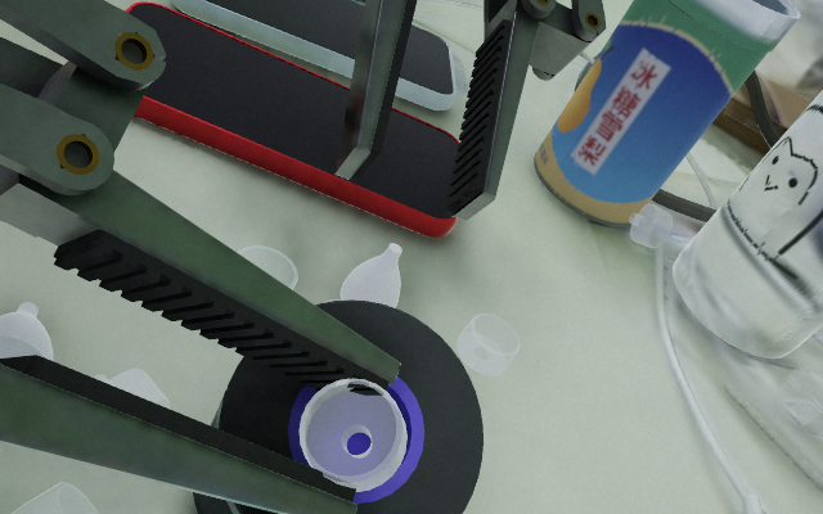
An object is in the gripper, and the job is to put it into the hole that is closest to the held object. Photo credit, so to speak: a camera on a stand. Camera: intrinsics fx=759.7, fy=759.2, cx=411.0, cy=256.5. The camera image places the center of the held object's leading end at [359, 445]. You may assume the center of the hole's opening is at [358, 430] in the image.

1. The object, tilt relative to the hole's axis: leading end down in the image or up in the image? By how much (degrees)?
5.0° down
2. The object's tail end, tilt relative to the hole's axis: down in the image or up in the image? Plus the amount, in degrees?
5.0° up
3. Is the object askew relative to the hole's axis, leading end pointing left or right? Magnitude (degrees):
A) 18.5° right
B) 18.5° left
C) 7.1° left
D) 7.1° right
A
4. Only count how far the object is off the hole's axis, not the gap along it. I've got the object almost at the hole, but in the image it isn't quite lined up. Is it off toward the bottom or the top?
bottom
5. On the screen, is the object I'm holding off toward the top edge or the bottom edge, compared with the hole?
bottom
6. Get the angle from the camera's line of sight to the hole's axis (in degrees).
14.0
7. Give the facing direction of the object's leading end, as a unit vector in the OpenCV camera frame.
[0.03, 0.41, 0.91]
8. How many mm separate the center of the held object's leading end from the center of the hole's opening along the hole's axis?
Can't tell exactly from nearly end-on: probably 8 to 26 mm. A look from the side would settle it.
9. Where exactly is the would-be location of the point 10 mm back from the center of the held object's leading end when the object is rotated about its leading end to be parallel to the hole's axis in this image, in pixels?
[371, 440]
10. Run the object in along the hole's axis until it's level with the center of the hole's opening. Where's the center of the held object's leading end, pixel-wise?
[349, 449]
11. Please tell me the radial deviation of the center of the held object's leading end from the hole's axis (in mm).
4.5
